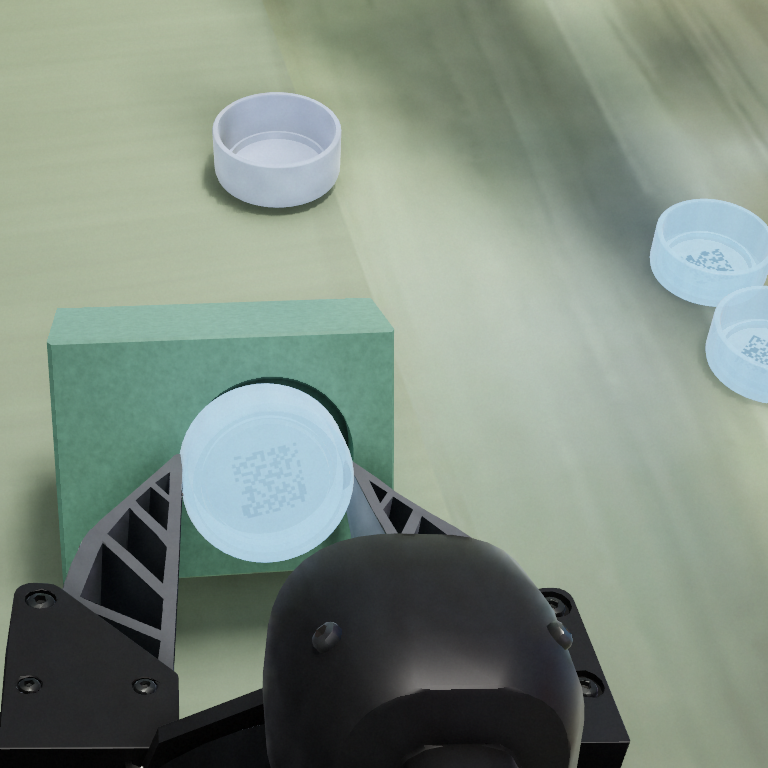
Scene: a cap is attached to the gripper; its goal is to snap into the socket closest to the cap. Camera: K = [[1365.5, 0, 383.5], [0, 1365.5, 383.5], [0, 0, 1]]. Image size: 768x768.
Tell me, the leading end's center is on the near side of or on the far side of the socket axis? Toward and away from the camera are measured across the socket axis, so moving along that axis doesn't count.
near side

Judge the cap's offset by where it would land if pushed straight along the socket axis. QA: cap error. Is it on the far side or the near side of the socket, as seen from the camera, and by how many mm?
Near side, 0.6 mm

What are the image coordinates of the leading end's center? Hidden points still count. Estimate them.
[263, 463]

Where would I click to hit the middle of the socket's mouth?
[270, 457]

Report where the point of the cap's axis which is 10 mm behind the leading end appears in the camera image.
[268, 480]

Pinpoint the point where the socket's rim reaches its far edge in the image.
[289, 533]

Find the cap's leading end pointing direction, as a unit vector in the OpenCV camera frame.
[-0.18, -0.27, 0.95]

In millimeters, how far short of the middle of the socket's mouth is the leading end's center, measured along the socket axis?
3.8 mm

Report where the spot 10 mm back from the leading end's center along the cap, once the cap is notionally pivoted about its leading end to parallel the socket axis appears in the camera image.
[267, 480]

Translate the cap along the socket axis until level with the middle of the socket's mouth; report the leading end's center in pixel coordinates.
[261, 457]

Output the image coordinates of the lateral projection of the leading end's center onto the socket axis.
[272, 464]
